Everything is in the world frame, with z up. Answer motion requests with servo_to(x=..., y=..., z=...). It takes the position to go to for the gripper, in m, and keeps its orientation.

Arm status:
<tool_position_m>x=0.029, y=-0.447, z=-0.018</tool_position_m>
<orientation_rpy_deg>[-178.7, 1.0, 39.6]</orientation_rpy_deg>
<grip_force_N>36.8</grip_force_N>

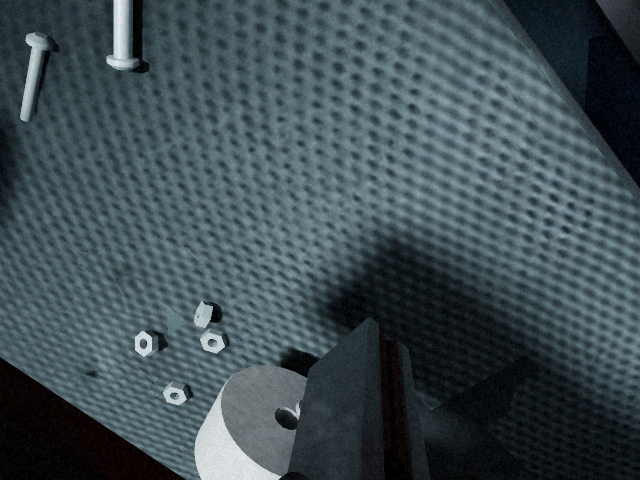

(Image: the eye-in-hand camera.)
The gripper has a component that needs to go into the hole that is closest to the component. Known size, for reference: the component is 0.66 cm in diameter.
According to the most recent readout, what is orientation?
[-178.7, 1.0, 39.6]
